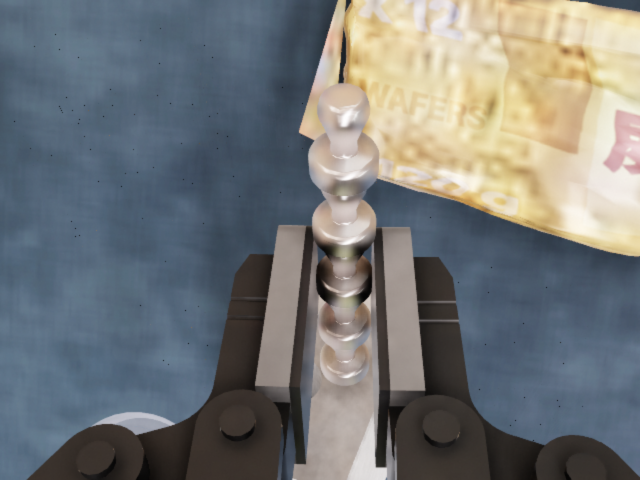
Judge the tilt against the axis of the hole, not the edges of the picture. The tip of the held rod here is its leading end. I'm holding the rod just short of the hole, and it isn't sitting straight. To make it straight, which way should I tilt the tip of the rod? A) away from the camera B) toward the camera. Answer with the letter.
B

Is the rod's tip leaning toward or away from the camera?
It's leaning away from the camera.

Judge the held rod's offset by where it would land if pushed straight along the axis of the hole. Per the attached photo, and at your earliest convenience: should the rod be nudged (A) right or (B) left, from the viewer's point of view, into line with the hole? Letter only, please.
B

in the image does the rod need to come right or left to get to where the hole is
left

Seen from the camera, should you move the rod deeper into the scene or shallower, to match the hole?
Deeper

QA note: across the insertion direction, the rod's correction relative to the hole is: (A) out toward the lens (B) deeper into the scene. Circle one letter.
B

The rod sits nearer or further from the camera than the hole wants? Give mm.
Nearer, 4.3 mm.
